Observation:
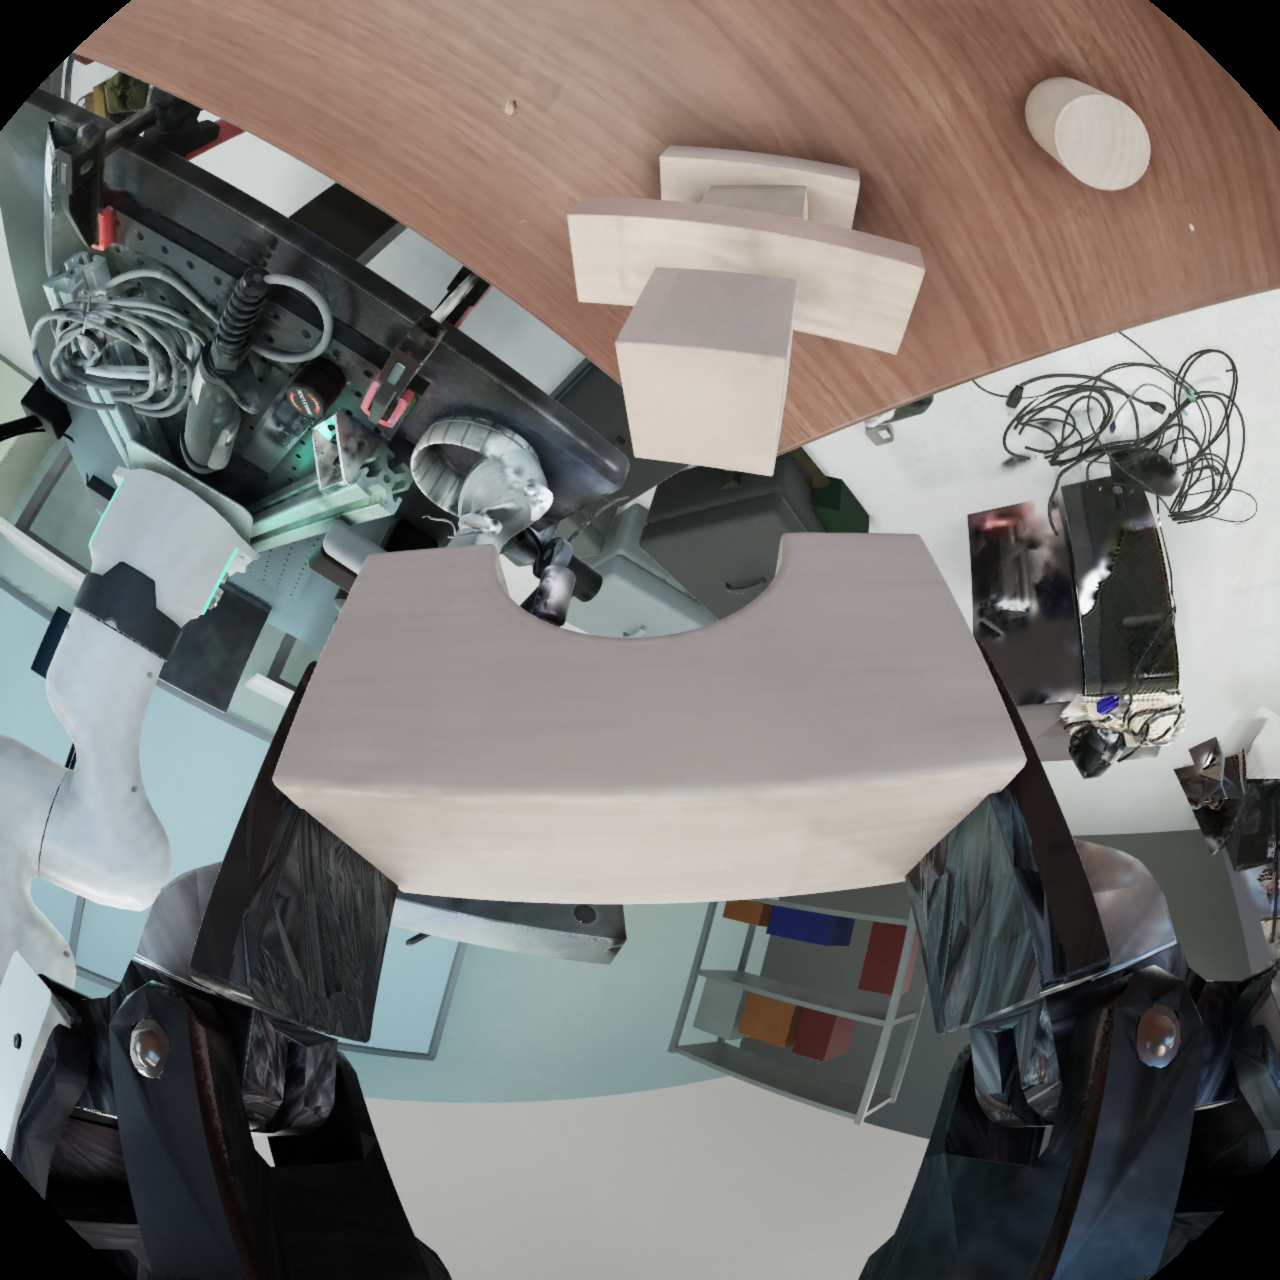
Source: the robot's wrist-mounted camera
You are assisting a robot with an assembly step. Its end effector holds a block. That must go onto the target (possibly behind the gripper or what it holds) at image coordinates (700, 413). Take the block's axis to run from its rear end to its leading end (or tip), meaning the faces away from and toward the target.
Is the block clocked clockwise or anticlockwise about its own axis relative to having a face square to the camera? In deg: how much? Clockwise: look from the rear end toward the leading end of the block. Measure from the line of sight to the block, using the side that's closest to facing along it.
2° anticlockwise
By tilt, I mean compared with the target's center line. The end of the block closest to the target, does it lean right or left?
It leans left.
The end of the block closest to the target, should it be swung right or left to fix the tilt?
It should be swung right.
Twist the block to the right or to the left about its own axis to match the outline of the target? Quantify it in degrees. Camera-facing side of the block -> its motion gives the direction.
1° left
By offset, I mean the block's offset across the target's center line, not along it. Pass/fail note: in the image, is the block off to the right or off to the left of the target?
Off to the right
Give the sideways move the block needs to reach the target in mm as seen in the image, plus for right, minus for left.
-1.1 mm
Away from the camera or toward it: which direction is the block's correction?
Away from the camera.
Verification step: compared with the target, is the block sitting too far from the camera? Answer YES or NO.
NO
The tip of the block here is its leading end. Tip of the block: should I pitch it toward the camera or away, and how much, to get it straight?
Toward, 20°
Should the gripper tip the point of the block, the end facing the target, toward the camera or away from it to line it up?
Toward the camera
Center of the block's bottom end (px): (645, 630)
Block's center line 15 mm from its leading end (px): (646, 738)
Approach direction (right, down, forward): [0.26, -0.88, 0.39]
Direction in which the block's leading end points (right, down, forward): [0.00, -0.75, 0.66]
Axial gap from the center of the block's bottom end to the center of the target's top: 49.6 mm
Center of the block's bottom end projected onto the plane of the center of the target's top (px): (719, 370)
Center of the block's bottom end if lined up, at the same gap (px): (628, 659)
